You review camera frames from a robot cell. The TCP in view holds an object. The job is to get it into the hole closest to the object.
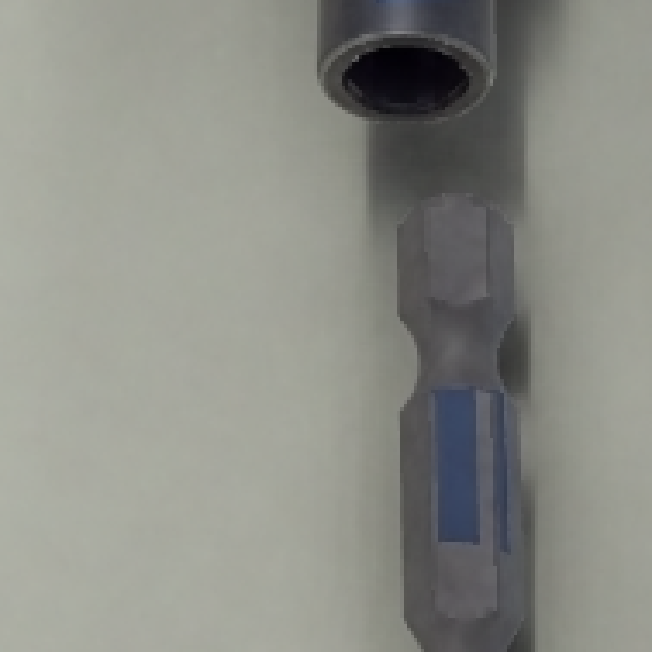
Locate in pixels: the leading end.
[454, 210]

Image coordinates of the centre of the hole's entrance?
[406, 81]

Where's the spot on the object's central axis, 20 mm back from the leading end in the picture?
[462, 530]

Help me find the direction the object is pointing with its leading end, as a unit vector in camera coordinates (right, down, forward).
[-0.02, -0.98, 0.21]

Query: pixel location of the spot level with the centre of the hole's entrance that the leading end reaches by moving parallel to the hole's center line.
[454, 142]

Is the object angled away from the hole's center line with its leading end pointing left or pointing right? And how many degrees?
left, 1°

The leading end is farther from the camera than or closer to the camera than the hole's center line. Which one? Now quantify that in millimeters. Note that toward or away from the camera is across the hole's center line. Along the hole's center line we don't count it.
farther, 7.0 mm

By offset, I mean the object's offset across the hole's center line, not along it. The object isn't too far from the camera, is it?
Yes, it is.

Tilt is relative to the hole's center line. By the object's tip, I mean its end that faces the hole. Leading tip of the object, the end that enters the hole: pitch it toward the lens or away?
Away

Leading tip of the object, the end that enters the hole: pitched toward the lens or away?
Toward the lens

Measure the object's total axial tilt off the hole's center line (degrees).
5°
